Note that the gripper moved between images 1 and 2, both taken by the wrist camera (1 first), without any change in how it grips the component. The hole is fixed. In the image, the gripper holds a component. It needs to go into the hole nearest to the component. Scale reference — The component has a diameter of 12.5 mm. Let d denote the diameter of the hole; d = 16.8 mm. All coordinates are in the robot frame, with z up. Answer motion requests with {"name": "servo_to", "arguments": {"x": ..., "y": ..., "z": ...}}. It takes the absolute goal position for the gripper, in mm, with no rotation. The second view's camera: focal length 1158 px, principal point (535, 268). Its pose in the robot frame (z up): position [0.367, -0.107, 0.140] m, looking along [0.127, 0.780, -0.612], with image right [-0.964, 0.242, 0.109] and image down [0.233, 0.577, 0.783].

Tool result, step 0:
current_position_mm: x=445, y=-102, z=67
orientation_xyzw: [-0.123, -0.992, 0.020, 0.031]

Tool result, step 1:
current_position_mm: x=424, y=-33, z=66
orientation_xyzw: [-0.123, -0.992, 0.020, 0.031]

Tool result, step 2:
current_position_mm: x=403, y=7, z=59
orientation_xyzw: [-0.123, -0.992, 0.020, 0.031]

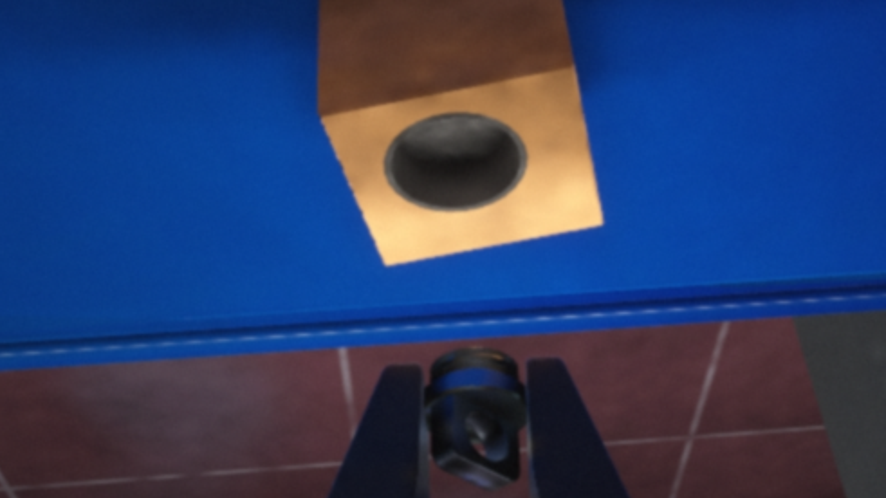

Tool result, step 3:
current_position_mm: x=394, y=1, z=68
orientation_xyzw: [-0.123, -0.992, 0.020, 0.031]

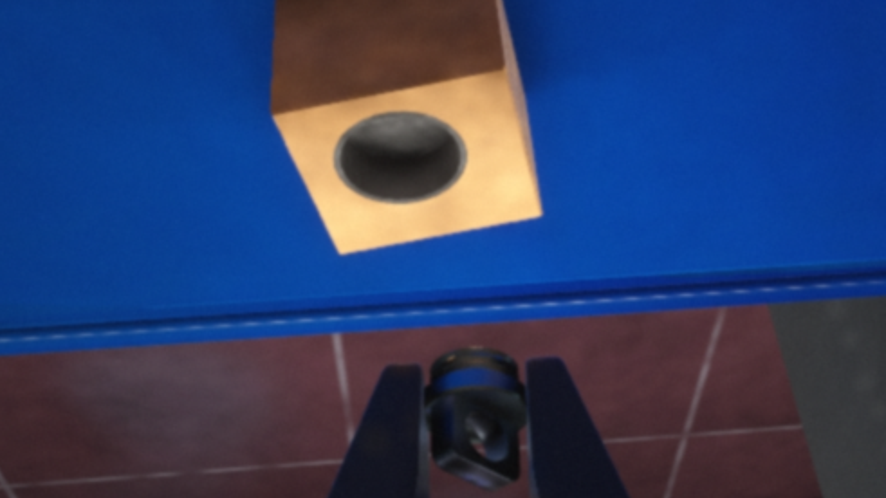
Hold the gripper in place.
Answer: {"name": "servo_to", "arguments": {"x": 394, "y": 1, "z": 68}}
